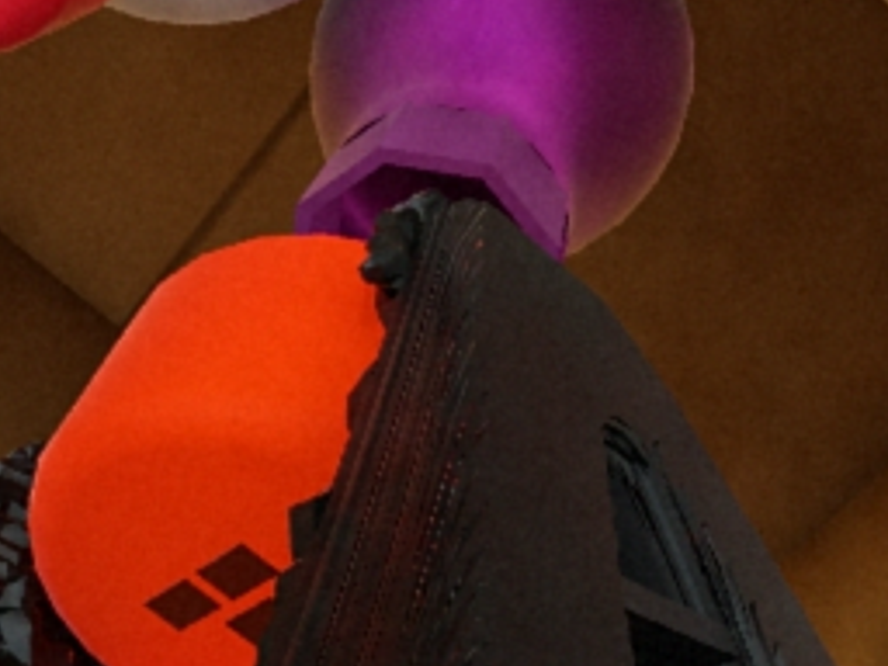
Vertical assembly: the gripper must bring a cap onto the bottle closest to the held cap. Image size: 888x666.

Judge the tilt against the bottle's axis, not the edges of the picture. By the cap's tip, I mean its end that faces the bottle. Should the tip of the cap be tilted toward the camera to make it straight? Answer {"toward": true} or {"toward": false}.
{"toward": false}

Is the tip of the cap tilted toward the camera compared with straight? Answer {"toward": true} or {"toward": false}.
{"toward": true}

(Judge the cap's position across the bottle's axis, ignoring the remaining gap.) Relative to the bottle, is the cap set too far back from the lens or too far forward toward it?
Too far forward toward the lens, 3.2 mm.

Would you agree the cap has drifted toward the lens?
Yes

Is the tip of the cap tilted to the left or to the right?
The tip is tilted to the left.

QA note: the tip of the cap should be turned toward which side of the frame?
Right
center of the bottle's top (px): [420, 277]
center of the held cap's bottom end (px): [340, 438]
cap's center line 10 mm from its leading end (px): [296, 547]
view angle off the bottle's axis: 29°
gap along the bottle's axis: 29.4 mm
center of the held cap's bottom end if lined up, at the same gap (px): [334, 477]
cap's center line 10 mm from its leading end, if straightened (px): [295, 536]
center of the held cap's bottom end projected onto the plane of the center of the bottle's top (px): [425, 244]
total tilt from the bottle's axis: 5°
